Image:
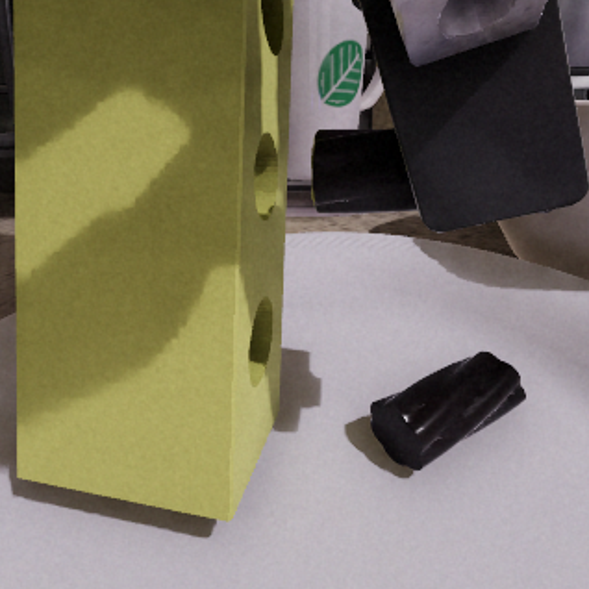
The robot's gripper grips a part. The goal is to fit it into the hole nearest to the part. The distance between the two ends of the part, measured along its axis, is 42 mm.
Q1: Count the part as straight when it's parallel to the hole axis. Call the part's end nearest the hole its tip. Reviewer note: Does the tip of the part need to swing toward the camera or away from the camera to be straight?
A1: The tip needs to swing 3° toward the camera.

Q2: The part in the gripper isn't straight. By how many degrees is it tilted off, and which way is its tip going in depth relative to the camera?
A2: 3°, tip away from the camera

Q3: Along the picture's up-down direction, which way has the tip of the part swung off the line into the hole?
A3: Downward

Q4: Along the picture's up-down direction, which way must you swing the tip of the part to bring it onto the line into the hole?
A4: Upward

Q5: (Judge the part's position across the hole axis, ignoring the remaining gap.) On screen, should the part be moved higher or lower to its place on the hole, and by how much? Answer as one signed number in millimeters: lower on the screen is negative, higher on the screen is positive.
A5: -1 mm
